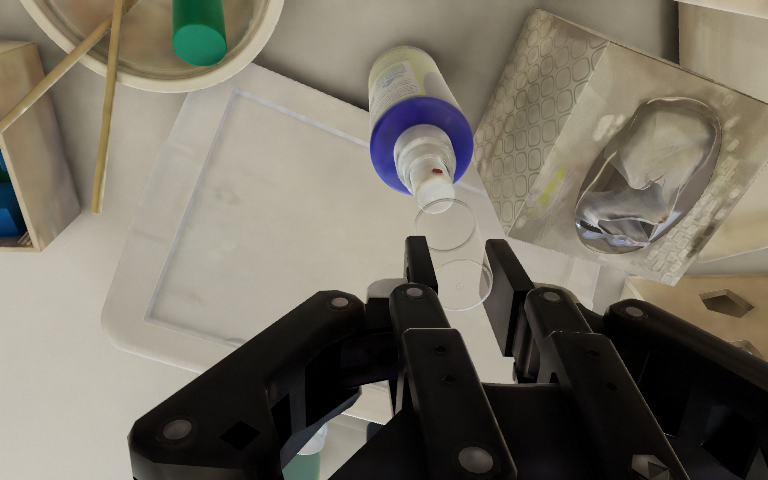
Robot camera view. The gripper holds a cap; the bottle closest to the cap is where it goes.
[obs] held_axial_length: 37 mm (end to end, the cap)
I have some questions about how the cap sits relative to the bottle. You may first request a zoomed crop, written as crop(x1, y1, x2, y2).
crop(340, 150, 500, 310)
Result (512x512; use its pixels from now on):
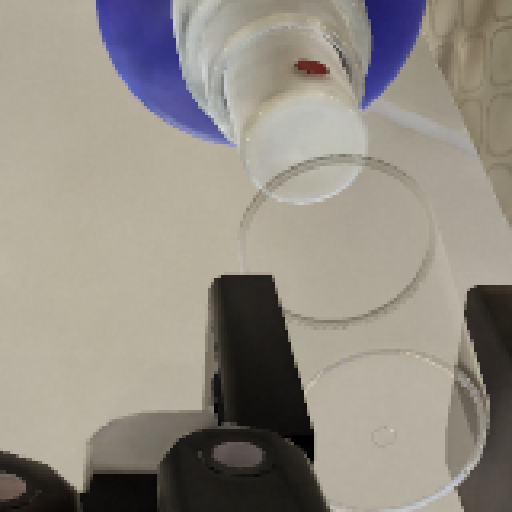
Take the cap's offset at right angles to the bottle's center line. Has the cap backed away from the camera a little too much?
Yes
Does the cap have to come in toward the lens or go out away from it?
in
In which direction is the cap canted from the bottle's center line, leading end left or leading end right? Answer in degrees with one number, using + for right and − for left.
1
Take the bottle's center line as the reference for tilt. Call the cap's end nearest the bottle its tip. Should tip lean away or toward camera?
away
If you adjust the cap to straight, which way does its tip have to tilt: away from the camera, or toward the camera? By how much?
Away from the camera, 2 degrees
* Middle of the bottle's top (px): (305, 149)
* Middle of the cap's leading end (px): (336, 242)
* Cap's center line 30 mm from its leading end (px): (373, 395)
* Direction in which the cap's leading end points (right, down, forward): [-0.02, -0.53, 0.85]
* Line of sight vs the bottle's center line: 26°
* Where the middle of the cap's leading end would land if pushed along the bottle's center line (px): (317, 173)
